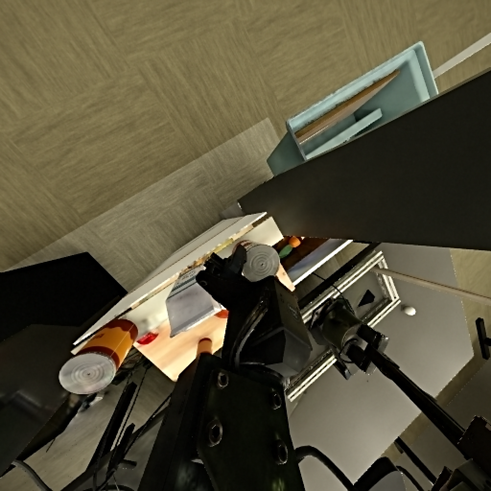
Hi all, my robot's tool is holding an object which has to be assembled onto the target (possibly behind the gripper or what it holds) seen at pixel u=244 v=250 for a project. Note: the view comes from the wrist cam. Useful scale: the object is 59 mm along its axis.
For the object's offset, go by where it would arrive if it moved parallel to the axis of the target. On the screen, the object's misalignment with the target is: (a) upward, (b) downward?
(b) downward

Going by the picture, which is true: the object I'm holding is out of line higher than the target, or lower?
lower

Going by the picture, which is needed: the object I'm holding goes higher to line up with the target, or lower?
higher
